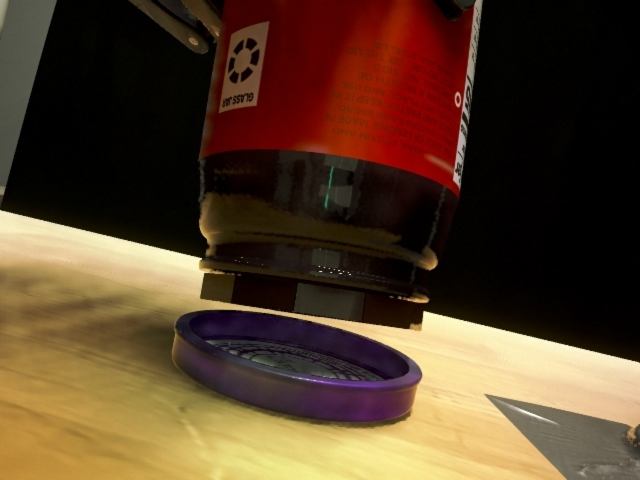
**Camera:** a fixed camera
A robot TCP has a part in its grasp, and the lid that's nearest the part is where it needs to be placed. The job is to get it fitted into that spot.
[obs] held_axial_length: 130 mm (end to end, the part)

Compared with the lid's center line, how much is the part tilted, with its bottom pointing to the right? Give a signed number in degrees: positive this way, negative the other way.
4.4

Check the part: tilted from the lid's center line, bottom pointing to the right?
yes

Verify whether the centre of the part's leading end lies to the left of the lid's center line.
no

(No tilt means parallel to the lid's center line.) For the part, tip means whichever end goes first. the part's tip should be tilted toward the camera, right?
no

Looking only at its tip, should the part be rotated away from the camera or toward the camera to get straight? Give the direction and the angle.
Away from the camera, 8.6°

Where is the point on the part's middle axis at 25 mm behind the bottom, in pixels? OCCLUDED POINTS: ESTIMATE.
(322, 226)

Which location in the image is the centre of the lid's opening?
(300, 343)

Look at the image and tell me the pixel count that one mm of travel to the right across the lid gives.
3.7

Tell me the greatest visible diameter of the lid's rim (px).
224 px

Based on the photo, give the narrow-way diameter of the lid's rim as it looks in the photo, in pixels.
49 px

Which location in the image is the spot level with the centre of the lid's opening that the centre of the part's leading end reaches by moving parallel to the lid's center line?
(303, 343)

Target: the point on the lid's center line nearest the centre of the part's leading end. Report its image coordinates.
(306, 316)

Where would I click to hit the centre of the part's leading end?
(309, 316)
